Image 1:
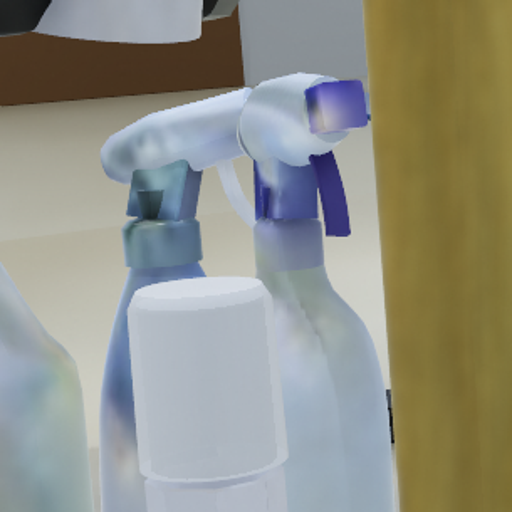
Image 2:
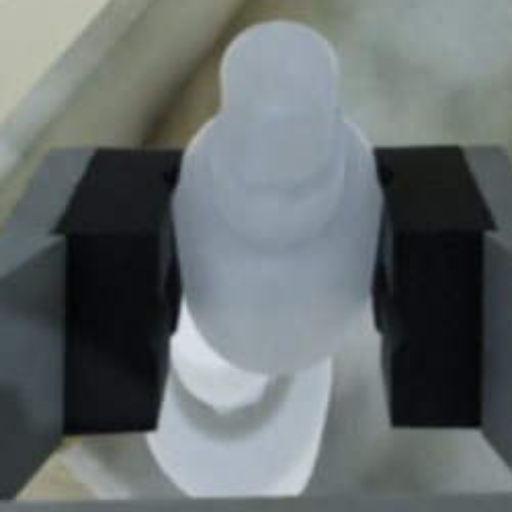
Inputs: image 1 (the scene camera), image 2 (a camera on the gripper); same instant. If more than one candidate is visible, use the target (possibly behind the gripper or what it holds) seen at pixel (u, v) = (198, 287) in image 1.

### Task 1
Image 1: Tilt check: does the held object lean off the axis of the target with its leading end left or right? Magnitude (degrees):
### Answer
Left, 8 degrees

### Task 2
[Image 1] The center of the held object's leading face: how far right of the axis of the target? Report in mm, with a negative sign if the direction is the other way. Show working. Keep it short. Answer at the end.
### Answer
Leading end at (103, 27), target at (198, 287)
Gap along the axis ≈ 31.8 mm
Pushed straight on, it lands at (130, 300)
Its miss has a component of 68.8 px left
Scale that way ≈ 8.54 px/mm
Offset = 68.8 / 8.54 = 8.1 mm
=> -8.1

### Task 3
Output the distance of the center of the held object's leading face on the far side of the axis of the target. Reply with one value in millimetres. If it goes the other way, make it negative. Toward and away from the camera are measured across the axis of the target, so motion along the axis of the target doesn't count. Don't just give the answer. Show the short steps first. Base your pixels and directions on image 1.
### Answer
Image 1: leading end at (103, 27), target at (198, 287)
Image 2: leading end at (277, 256), target at (217, 298)
Let g be the gap along the axis, d the offset away from image 1's camera, and s the offset to the right in image 1
s ≈ -8.1 mm
In image 1 it looks 30.6 mm out along the axis: 0.99 g + 0.15 d = 30.6
In image 2 it looks 7.5 mm across the axis (right is positive): -0.96 d - 0.29 s = 7.5
Solving: g = 31.7 mm, d = -5.4 mm
=> -5.4

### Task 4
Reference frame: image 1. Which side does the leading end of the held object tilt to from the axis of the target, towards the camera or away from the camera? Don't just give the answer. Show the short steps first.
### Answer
If it were straight, the held object would be seen about 90° from end-on
It's seen about 82° from end-on
Its rear end leans 90 - 82 = 8° towards the camera, so its leading end points away from the camera
=> Away

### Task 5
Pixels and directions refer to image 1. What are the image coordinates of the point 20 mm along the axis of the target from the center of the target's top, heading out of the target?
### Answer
(183, 122)

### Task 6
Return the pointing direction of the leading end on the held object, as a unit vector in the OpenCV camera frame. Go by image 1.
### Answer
[-0.11, 0.96, 0.27]

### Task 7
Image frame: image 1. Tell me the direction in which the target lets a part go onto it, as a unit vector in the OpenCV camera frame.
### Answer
[0.06, 0.98, 0.17]

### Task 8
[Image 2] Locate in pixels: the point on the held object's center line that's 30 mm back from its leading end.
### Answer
(278, 89)

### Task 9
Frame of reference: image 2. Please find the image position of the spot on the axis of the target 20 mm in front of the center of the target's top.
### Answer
(207, 258)

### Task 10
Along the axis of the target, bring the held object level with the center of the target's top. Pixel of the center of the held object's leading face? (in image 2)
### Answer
(280, 321)

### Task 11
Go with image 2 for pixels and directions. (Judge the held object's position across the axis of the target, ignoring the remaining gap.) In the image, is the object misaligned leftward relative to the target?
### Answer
No
